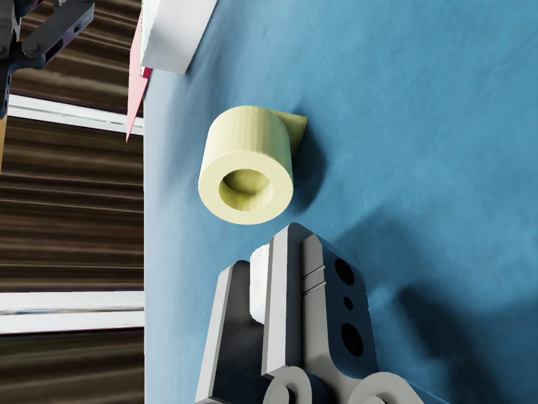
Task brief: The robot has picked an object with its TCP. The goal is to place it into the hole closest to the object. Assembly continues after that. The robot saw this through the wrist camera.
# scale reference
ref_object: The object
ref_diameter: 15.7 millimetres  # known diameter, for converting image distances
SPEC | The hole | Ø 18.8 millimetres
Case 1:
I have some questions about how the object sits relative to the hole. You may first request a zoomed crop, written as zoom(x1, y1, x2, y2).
zoom(140, 100, 350, 310)
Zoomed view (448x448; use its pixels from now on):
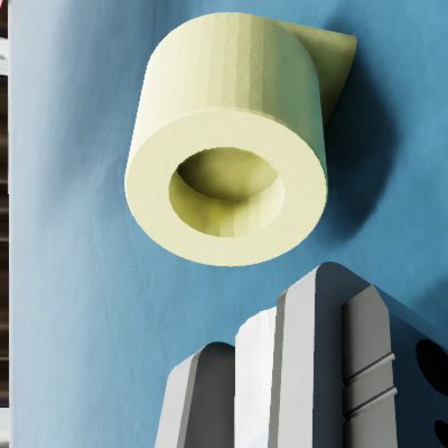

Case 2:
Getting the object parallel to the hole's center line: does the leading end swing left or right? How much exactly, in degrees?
1° right

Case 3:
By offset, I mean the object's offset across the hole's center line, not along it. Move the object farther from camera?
Yes

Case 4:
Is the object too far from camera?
No

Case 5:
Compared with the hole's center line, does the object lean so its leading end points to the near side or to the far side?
Near side

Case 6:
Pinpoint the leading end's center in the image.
(295, 339)

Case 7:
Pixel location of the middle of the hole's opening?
(226, 194)

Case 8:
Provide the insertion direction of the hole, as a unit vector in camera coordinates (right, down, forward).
[-0.01, -0.65, 0.76]

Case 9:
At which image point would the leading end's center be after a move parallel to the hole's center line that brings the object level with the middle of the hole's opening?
(289, 180)

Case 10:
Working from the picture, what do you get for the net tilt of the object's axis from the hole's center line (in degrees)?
6
